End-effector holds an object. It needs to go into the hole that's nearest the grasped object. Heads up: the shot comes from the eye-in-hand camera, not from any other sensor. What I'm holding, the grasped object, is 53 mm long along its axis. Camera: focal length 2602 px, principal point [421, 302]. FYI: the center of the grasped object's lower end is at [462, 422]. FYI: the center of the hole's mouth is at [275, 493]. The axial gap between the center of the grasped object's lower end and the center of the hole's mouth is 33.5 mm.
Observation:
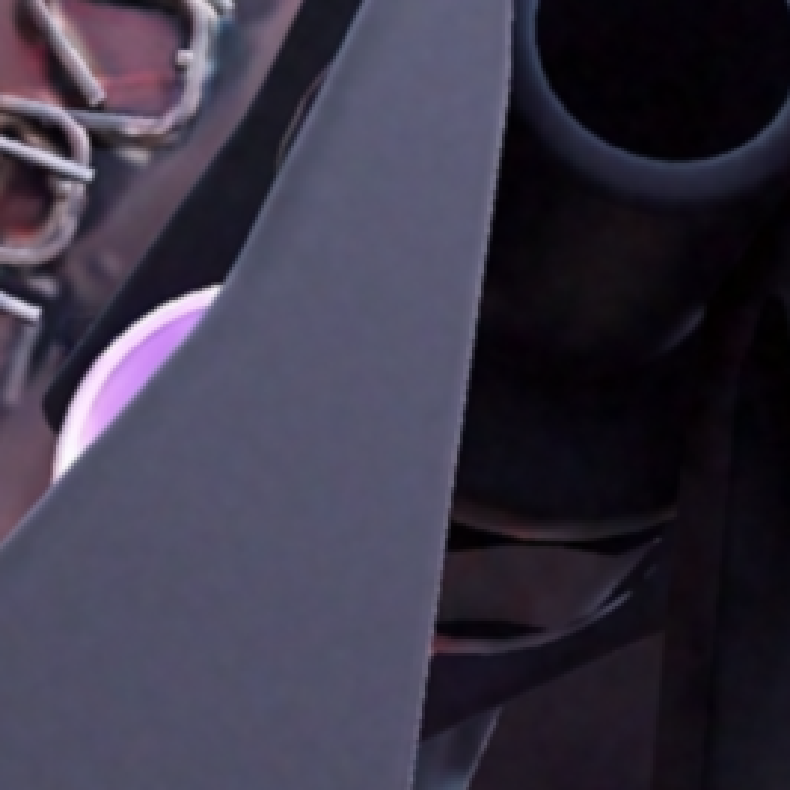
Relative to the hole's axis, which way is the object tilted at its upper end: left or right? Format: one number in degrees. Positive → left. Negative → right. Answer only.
-1
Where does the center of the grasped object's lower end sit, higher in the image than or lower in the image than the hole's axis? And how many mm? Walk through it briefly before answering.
Lower end at [462, 422], hole at [275, 493]
Gap along the axis ≈ 33.5 mm
Pushed straight in, it lands at [395, 505]
Its miss has a component of 10.1 px down in the image
Scale that way ≈ 14.2 px/mm
Offset = 10.1 / 14.2 = 0.7 mm
Answer: 0.7 mm lower
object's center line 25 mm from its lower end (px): [539, 277]
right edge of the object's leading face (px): [695, 428]
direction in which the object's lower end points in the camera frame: [-0.14, 0.33, 0.94]
